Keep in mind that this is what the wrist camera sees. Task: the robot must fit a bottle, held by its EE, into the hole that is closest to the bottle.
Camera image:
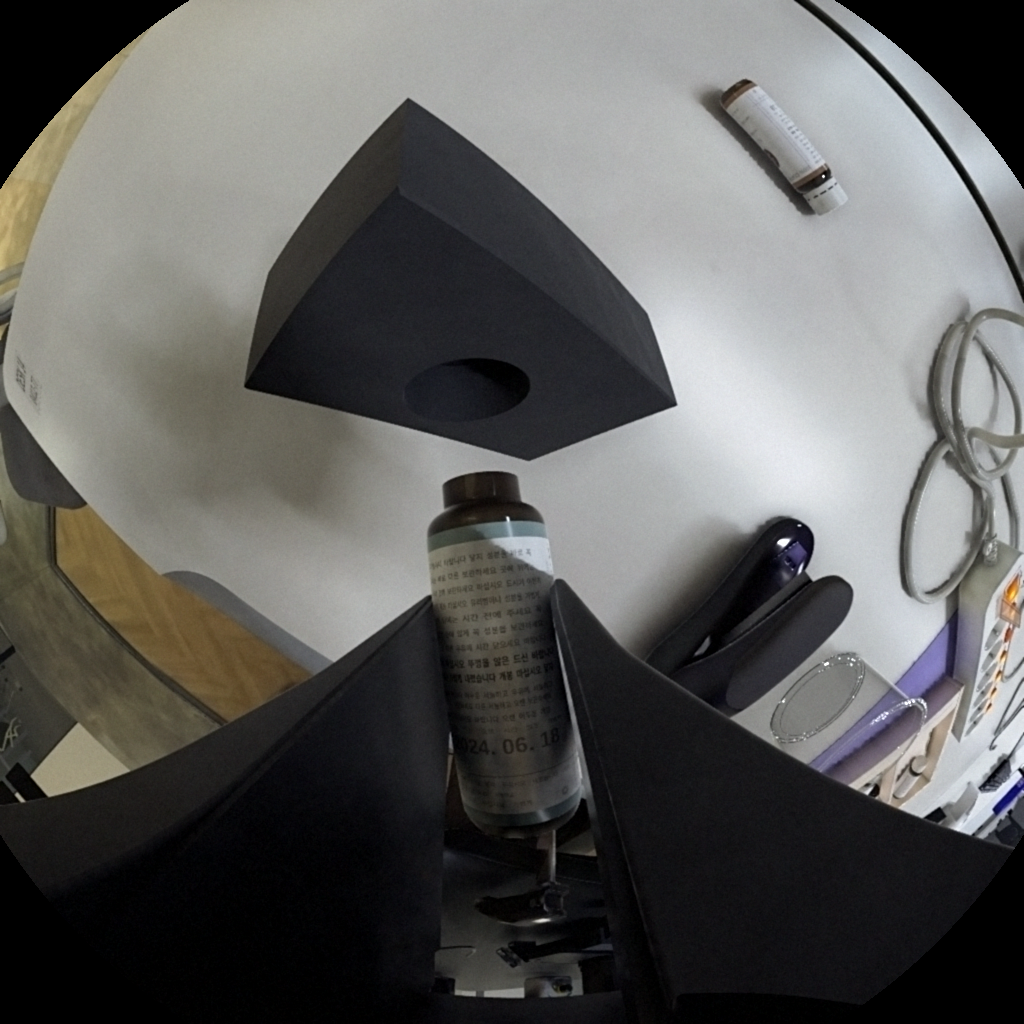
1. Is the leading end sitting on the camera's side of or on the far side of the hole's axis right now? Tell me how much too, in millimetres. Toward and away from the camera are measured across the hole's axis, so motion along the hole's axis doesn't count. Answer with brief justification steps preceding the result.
Leading end at (480, 484), hole at (467, 394)
Gap along the axis ≈ 22.3 mm
Pushed straight in, it lands at (469, 389)
Its miss has a component of 3.8 px towards the camera
Scale that way ≈ 2.14 px/mm
Offset = 3.8 / 2.14 = 1.8 mm
Answer: 1.8 mm to the camera's side
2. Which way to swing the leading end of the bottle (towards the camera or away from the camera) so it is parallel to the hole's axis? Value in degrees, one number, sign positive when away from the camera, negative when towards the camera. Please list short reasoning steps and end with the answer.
If it were straight, the bottle would be seen about 73° from end-on
It's seen about 73° from end-on
Its rear end leans 73 - 73 = 0°
Answer: 0
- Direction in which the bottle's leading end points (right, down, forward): [-0.13, -0.97, 0.22]
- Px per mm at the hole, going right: 4.4
